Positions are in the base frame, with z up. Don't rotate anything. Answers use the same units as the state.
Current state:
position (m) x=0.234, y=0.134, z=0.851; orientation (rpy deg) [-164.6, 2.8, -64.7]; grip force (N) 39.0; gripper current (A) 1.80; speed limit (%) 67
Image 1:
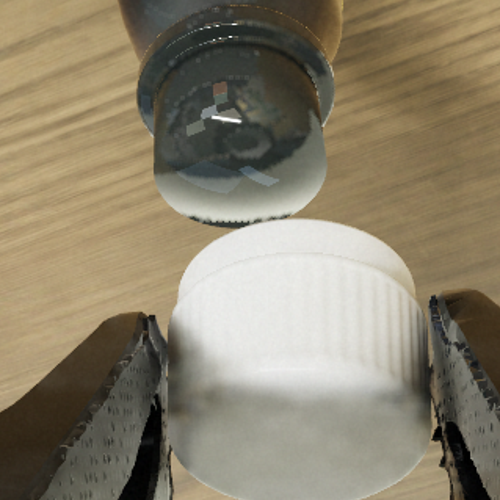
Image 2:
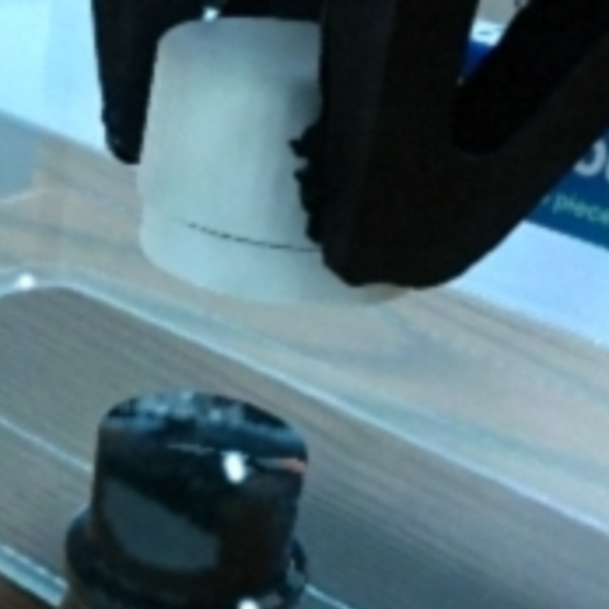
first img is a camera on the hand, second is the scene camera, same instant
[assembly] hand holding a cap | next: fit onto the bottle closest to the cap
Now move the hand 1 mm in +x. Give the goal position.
x=0.235, y=0.134, z=0.851
